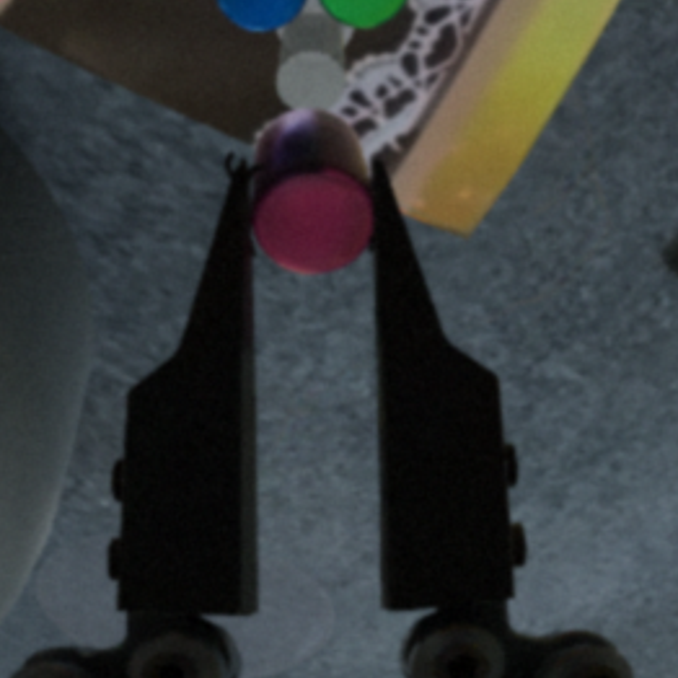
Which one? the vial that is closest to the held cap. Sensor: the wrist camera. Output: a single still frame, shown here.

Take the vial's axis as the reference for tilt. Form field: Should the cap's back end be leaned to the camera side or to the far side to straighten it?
The back end should be leaned 6° to the far side.
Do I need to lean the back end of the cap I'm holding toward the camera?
No.
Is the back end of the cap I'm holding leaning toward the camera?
Yes.
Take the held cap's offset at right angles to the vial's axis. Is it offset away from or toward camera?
Away
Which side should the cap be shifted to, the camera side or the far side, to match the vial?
The camera side, 1.7 mm.
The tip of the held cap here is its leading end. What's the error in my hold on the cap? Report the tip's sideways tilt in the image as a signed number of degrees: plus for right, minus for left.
-3°
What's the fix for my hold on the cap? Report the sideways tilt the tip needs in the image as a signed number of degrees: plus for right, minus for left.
3°
